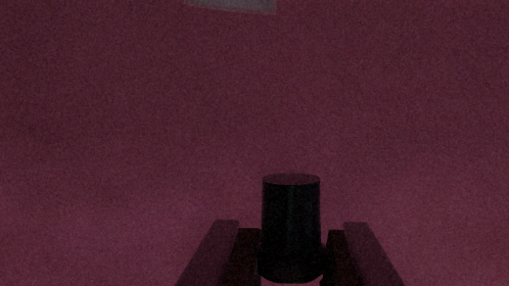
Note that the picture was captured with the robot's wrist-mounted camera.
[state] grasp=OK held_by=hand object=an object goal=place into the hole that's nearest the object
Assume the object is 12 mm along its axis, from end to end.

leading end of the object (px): [291, 178]
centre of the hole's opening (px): [230, 9]
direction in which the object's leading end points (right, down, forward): [0.00, -0.98, -0.20]
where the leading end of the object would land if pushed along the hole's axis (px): [306, 18]
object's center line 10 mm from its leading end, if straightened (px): [283, 257]
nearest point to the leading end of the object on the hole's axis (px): [218, 179]
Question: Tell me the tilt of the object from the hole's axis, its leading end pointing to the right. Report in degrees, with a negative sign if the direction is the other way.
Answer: -5
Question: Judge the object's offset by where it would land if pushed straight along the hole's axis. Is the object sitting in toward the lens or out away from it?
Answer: out
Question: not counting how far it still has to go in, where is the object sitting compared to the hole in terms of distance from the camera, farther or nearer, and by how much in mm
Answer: farther, 3.5 mm
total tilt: 5°
